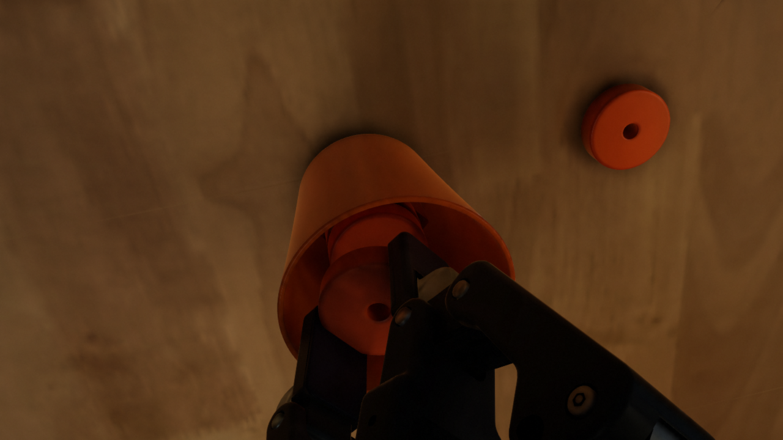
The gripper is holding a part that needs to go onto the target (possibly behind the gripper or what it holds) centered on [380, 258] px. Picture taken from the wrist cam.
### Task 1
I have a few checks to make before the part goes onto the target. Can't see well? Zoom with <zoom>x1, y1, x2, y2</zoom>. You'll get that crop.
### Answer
<zoom>250, 170, 520, 440</zoom>
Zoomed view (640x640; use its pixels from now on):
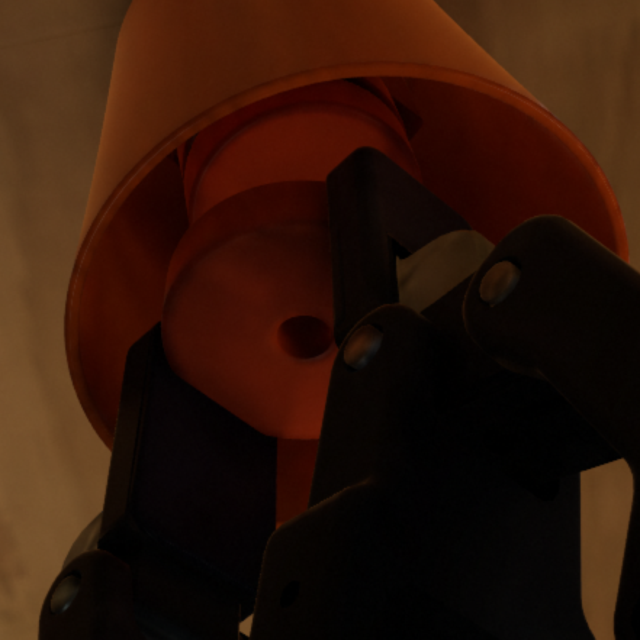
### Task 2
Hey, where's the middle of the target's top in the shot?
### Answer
(308, 209)
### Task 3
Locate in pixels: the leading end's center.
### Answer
(304, 289)
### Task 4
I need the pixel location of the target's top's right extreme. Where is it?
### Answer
(423, 176)
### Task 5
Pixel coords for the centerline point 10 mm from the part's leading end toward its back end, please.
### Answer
(303, 337)
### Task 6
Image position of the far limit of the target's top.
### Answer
(333, 302)
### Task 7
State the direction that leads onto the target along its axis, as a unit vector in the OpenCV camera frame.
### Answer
[-0.17, -0.48, 0.86]
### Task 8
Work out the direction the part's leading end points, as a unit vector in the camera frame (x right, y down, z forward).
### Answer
[-0.01, -0.52, 0.85]
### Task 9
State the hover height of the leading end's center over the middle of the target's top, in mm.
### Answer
29.6
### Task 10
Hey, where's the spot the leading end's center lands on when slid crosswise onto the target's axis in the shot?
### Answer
(342, 323)
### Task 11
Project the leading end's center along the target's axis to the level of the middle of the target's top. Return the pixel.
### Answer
(274, 177)
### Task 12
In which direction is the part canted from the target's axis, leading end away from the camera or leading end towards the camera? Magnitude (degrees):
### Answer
0 degrees
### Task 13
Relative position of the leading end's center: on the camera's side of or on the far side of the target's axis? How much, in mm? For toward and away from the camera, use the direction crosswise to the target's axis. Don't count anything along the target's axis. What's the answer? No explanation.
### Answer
7.3 mm to the camera's side
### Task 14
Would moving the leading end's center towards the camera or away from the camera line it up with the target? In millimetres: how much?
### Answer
7.3 mm away
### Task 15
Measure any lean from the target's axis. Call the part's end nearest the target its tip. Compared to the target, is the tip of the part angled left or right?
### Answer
Right.
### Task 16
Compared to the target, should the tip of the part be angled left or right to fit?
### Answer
Left.
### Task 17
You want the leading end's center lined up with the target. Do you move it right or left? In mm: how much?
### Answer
3.7 mm right
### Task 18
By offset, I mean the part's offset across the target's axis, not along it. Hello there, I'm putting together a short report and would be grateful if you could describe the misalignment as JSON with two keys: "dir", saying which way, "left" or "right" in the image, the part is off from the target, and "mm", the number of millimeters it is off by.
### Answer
{"dir": "left", "mm": 3.7}
